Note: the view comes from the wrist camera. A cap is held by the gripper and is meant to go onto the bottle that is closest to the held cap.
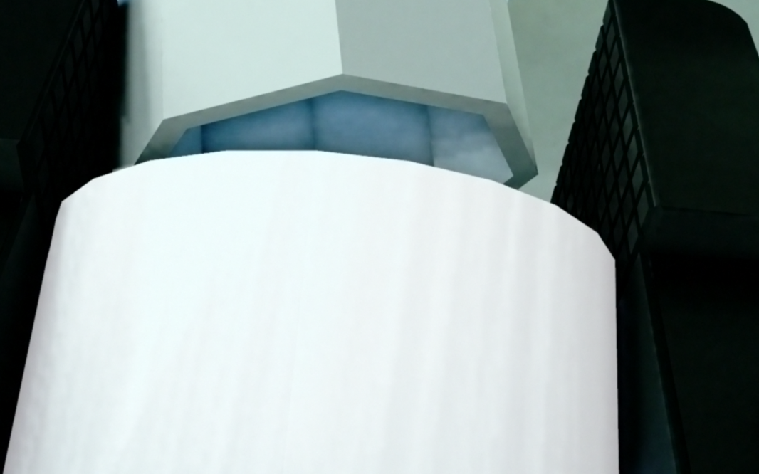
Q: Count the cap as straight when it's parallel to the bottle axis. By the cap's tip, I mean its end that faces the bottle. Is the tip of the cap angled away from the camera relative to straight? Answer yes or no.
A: no
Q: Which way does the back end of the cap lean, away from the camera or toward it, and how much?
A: Away from the camera, 2 degrees.
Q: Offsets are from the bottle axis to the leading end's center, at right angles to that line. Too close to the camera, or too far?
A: Too close.
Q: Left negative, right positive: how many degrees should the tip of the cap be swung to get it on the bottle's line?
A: -10°
